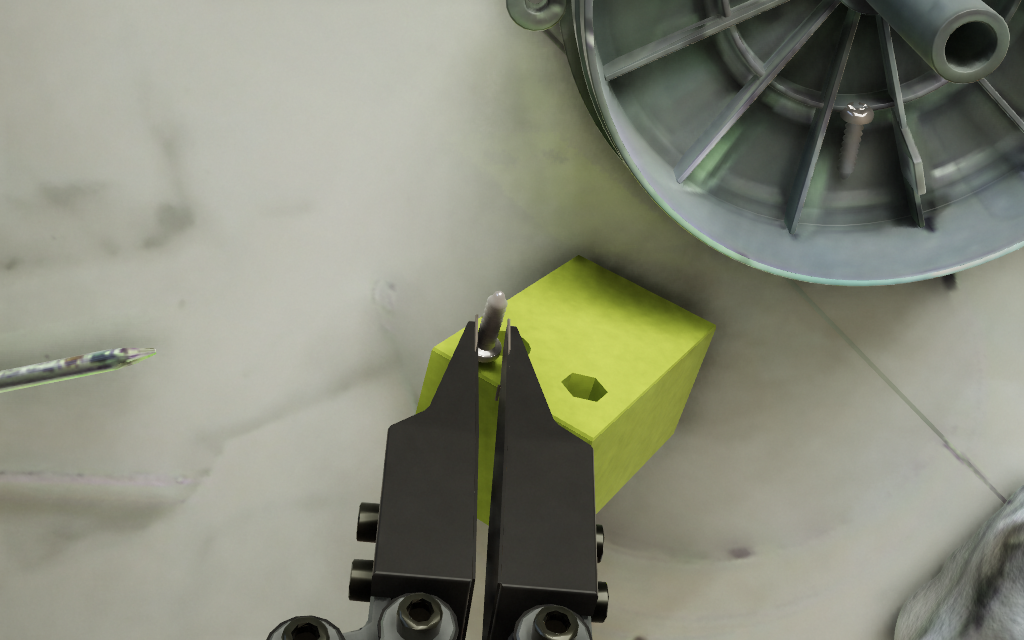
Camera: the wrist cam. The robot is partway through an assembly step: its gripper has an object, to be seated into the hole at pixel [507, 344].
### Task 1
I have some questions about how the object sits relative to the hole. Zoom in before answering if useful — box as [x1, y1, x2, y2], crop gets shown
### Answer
[370, 240, 590, 460]
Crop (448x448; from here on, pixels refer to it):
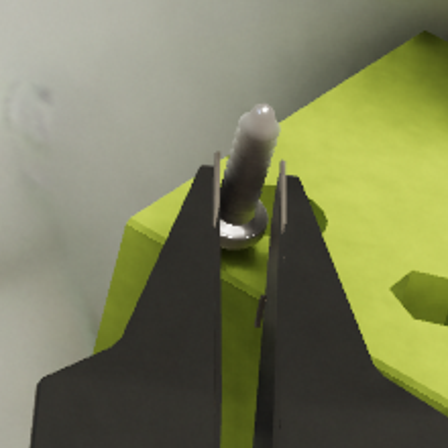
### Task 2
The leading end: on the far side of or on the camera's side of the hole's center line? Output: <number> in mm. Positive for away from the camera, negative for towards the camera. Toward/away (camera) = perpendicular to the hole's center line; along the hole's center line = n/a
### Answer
-8
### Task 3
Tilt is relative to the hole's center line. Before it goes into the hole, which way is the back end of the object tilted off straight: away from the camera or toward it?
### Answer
The back end is tilted 14° toward the camera.
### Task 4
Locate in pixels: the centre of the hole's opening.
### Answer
(280, 212)
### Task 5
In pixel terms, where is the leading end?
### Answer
(228, 229)
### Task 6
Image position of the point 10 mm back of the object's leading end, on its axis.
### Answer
(253, 148)
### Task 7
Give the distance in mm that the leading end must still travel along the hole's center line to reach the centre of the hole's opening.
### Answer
2 mm
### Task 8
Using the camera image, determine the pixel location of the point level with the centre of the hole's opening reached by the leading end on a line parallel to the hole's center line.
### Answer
(223, 247)
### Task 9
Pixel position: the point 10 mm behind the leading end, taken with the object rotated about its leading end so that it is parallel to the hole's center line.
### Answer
(256, 130)
